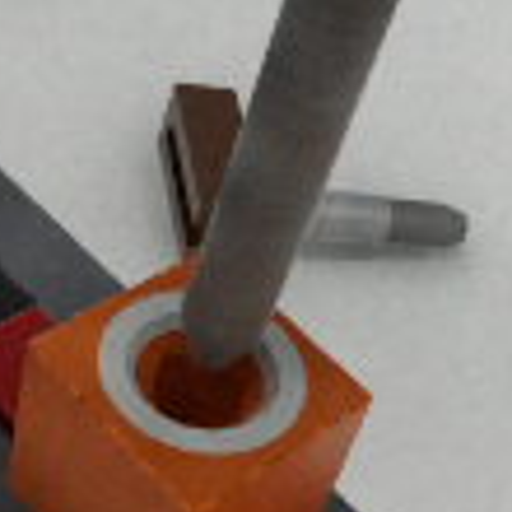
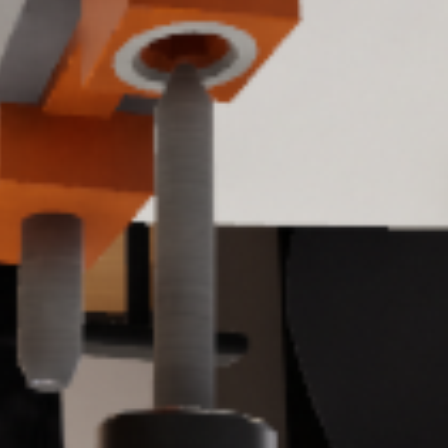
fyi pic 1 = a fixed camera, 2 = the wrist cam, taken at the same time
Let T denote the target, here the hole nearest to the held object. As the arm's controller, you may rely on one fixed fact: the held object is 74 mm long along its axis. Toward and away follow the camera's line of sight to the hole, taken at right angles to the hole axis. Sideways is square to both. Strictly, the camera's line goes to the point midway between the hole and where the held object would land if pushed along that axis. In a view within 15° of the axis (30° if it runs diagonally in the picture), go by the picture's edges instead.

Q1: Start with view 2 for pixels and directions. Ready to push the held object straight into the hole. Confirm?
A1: Not yet. Swing the held object's rear end 4 degrees towards the camera, pivoting on its leading end. Then slide it straight in.
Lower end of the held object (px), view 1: [206, 361]
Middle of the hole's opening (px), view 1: [202, 368]
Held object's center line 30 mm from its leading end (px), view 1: [330, 26]
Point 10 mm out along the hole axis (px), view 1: [231, 269]
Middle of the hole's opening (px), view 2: [183, 59]
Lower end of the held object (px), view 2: [184, 65]
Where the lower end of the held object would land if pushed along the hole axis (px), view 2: [184, 59]
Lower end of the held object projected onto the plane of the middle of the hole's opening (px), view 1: [204, 368]
